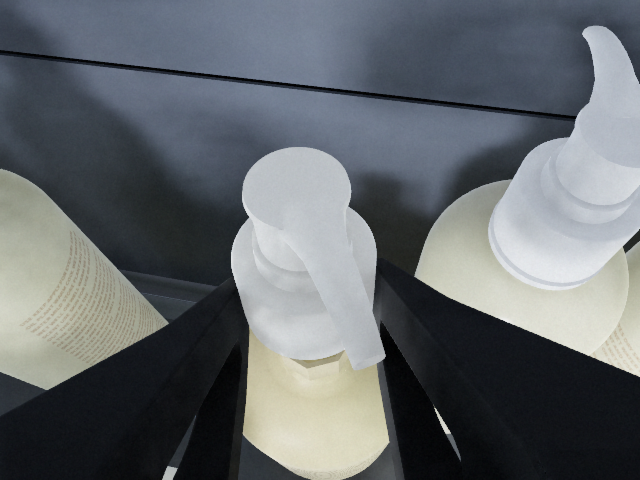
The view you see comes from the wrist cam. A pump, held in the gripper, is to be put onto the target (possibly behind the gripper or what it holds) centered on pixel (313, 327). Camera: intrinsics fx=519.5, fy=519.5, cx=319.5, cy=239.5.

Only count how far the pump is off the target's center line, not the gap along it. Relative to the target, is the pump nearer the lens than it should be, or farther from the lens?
Nearer
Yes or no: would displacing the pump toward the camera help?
No
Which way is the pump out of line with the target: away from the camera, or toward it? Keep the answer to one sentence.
It is out of line toward the camera.
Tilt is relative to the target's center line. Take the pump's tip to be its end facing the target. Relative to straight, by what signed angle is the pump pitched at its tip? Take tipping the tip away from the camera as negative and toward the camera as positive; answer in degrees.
+7°
